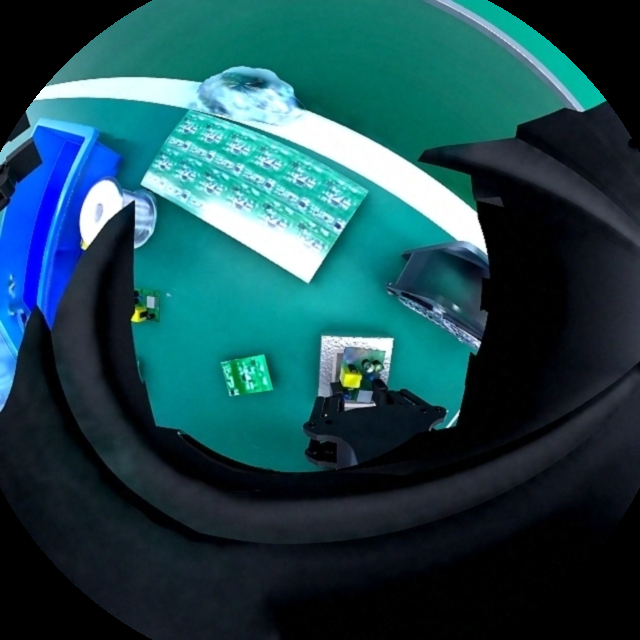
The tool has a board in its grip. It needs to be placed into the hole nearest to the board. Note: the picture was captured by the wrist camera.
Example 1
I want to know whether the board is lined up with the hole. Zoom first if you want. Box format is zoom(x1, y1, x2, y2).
zoom(280, 310, 400, 430)
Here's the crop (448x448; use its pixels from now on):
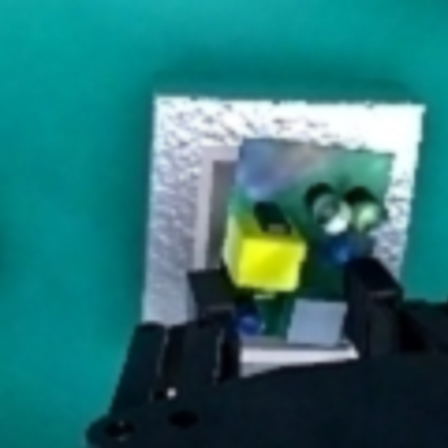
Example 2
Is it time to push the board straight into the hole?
No. Tilt the board's rear end 6° left, pivoting on its leading end. Turn it 6° counterclockwise, as seen from its rear end. Move the board 4.5 mm left and 10.3 mm away from the camera. Then push it straight in.
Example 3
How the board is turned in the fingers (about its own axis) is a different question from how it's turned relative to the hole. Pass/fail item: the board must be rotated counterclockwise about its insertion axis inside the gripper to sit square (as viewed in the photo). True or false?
True
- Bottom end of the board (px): (299, 243)
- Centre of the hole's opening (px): (285, 261)
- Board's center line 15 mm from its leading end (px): (315, 269)
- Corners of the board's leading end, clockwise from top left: (242, 135), (393, 153), (350, 339), (206, 329)
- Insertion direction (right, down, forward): [0.01, -0.20, 0.98]
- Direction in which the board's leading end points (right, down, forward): [-0.08, -0.16, 0.98]
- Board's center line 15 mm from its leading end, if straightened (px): (309, 271)
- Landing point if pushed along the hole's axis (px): (291, 219)
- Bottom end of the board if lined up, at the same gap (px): (292, 286)
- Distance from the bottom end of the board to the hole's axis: 11.2 mm
